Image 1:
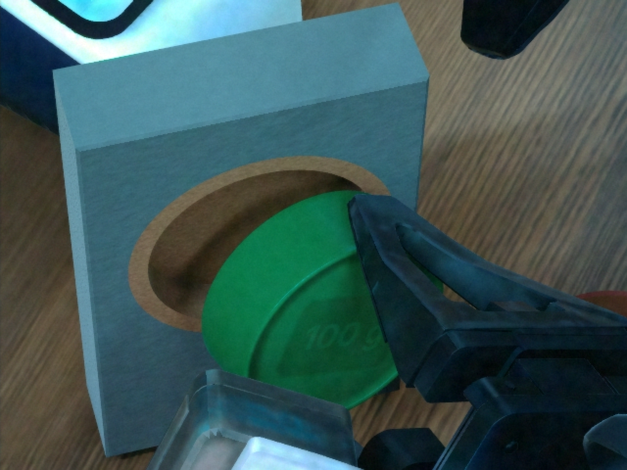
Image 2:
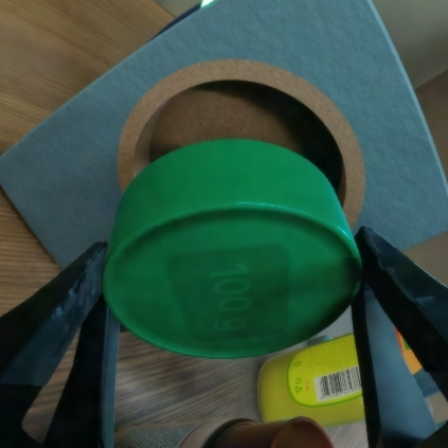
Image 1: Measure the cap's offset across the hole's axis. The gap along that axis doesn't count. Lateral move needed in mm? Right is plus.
-7 mm
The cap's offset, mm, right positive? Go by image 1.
7 mm
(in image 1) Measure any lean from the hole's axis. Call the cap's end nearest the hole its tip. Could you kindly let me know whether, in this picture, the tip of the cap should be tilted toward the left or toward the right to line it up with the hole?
The tip should be tilted toward the right.
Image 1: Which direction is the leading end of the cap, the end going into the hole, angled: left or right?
left
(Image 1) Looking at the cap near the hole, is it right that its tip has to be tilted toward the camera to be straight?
Yes
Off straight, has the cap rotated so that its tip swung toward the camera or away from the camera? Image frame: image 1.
Away from the camera
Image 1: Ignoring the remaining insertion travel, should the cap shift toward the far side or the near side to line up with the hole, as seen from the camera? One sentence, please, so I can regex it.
It should shift toward the near side.
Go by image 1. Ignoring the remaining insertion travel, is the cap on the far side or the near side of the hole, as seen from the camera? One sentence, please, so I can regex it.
It is on the far side.
